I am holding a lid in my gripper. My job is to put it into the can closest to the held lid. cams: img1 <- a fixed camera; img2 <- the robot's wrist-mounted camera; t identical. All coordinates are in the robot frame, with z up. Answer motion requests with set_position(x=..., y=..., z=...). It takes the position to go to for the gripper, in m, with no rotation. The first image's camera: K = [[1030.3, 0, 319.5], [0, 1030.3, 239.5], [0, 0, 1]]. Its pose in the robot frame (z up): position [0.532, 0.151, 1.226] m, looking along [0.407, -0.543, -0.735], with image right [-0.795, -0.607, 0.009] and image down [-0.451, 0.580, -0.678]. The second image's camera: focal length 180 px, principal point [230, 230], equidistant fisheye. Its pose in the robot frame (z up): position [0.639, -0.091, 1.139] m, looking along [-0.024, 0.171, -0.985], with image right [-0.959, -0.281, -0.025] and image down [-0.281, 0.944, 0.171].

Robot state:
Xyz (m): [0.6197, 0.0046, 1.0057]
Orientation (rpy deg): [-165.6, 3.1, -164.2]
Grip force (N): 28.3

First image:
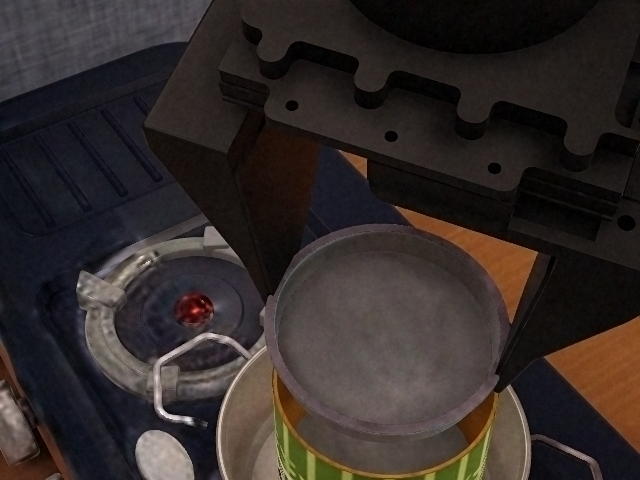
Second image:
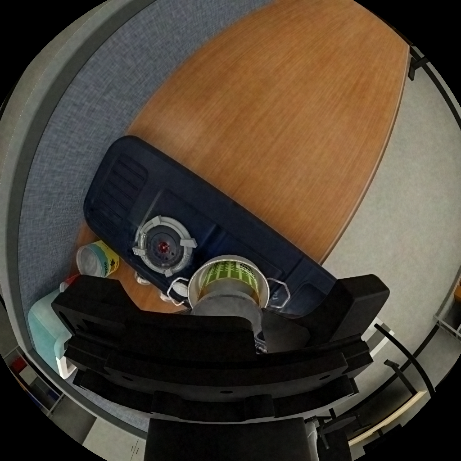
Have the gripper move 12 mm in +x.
set_position(x=0.6317, y=0.0046, z=1.0057)
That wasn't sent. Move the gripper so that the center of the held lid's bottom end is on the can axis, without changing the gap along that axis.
set_position(x=0.6186, y=0.0042, z=1.0057)
